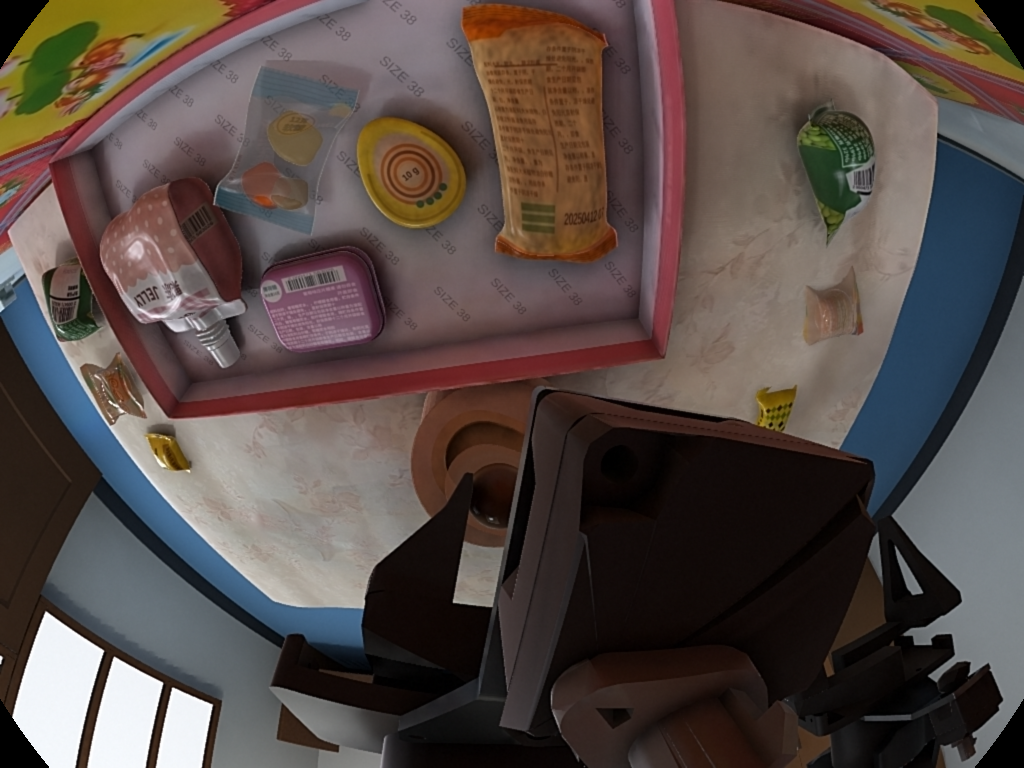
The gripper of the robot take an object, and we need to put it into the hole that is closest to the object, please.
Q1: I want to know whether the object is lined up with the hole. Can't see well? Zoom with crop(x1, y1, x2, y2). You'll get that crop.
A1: crop(420, 370, 600, 550)
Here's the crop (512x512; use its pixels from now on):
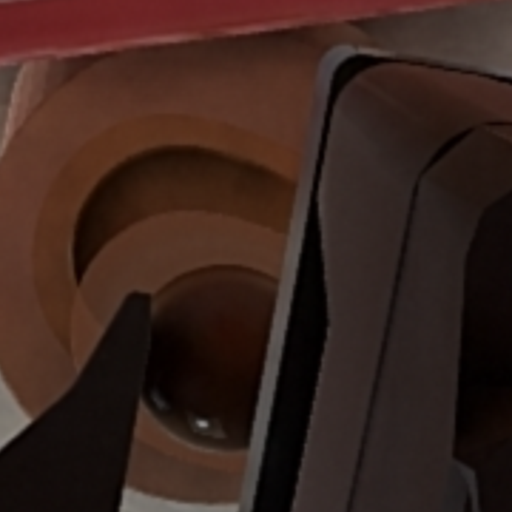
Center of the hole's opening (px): [222, 274]
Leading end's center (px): [236, 343]
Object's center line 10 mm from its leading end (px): [241, 368]
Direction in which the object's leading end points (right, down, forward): [-0.08, -0.10, 0.99]
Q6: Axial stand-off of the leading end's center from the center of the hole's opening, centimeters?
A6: Can't tell exactly from nearly end-on: roughly 1.10 to 3.20 cm. A side view would settle it.
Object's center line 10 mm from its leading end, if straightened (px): [241, 361]
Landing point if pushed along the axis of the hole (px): [226, 311]
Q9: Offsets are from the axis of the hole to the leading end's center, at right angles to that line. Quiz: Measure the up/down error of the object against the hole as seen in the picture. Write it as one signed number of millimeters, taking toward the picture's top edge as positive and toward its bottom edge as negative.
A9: -6.3 mm
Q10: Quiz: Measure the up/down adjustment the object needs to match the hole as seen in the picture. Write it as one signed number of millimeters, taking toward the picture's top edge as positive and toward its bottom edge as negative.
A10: +6.3 mm
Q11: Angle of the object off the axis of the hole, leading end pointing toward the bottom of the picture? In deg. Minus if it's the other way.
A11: -6
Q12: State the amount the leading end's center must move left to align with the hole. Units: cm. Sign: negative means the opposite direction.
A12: 0.06
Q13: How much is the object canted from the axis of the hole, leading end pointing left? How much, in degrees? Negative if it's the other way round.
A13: -1
